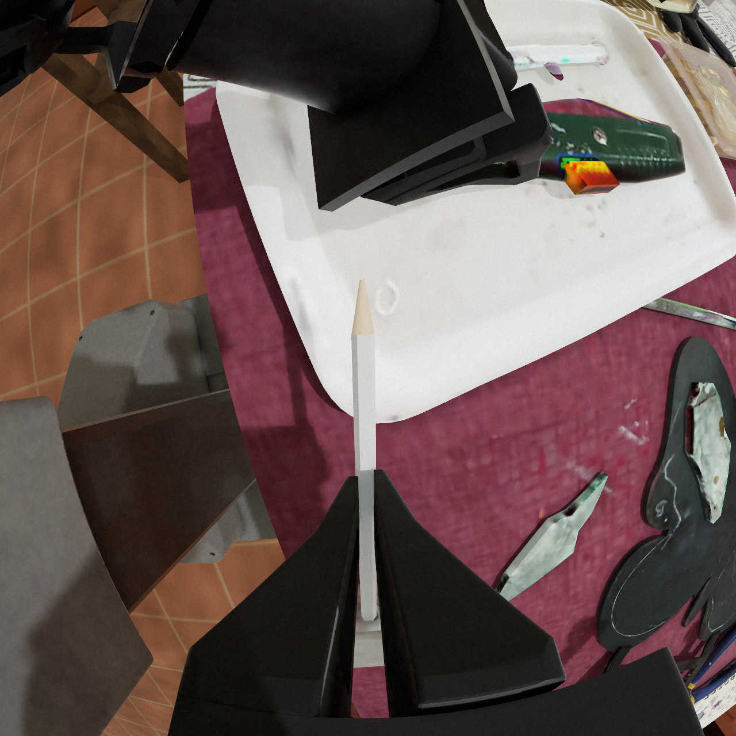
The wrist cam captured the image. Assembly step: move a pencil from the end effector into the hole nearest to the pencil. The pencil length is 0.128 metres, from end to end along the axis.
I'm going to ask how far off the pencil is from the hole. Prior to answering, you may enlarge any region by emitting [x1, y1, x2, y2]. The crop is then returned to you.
[330, 560, 430, 660]
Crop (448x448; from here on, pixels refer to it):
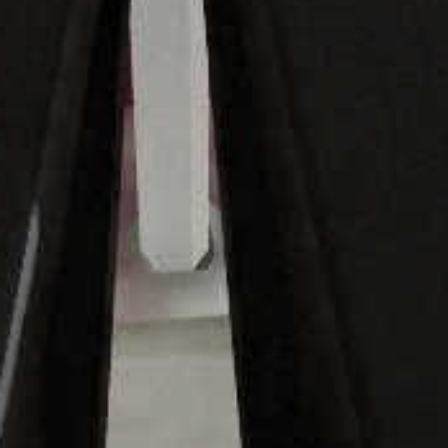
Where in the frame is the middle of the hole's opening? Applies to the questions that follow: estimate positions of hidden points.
(177, 232)
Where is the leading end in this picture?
(174, 249)
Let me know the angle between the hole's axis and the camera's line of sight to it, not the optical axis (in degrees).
36
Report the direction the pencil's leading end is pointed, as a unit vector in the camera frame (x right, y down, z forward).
[0.02, 0.97, 0.26]
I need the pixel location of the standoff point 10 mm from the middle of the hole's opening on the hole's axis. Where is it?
(162, 172)
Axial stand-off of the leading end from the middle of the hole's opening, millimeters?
1.7 mm
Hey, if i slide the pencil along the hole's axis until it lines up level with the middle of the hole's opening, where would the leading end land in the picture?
(177, 258)
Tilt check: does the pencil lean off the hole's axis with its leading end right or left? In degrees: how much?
7° left
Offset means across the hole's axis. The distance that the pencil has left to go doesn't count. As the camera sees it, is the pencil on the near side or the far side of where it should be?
the near side
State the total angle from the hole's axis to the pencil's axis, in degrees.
7
